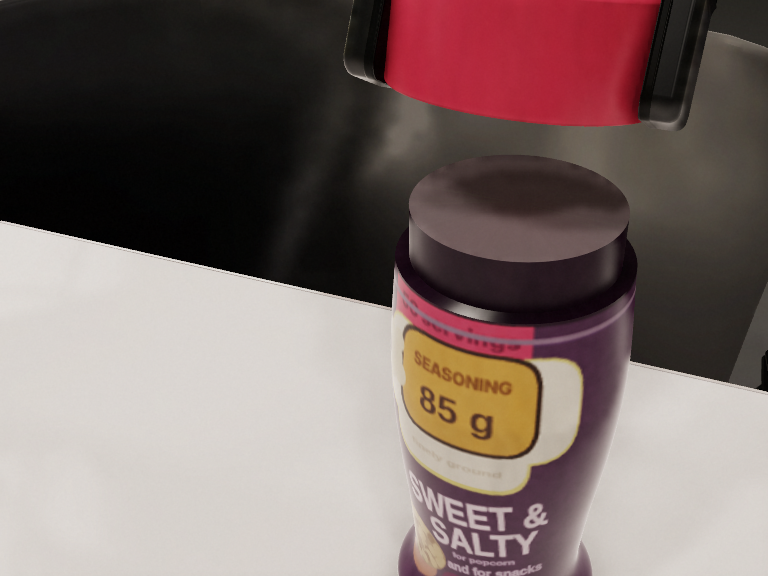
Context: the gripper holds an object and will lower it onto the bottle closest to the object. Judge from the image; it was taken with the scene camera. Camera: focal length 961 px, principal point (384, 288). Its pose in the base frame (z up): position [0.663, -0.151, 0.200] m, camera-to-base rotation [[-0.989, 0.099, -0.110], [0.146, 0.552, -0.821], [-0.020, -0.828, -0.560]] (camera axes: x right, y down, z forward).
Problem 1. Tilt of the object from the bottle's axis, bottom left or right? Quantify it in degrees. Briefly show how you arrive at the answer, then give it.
Bottom at (518, 93)
10 mm back along its center line: (527, 37)
If it were straight, that would be at (522, 39)
The difference has a component of 5.0 px right
At about 5.68 px/mm, that's 5.0 / 5.68 = 0.9 mm
Its back end leans asin(0.9 / 10) = 5° that way, so its bottom points left
Answer: 5° left
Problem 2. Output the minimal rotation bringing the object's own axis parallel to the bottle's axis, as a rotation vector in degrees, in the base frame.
[-10, 8, 0]
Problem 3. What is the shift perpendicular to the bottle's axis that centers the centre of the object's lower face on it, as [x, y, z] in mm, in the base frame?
[-0.3, 3.1, 0.0]
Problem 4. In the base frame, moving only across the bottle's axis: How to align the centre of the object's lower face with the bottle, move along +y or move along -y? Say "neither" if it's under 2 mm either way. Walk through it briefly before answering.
Move right ≈ 1.2 mm, along [-0.96, 0.29, 0.00]
Move to the far side ≈ -2.9 mm, along [-0.29, -0.96, 0.00]
y: 1.2 × 0.29 + -2.9 × -0.96 = 3.1 mm
Answer: +y
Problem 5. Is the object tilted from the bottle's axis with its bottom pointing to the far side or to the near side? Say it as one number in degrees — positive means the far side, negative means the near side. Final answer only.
-12
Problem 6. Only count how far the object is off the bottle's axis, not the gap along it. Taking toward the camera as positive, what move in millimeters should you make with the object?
2.9 mm
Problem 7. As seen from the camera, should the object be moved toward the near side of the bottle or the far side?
near
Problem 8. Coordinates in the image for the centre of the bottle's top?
(518, 203)
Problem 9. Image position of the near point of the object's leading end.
(519, 122)
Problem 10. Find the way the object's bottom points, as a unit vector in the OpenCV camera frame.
[-0.10, 0.92, 0.38]
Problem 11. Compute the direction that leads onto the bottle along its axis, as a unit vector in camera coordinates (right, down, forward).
[0.02, 0.83, 0.56]
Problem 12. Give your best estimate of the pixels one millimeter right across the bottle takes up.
5.2
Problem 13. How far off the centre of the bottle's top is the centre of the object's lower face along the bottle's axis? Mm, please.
21.2 mm
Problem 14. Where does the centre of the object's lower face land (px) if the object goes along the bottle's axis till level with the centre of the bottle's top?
(512, 195)
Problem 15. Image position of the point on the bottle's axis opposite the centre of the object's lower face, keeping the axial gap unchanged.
(524, 99)
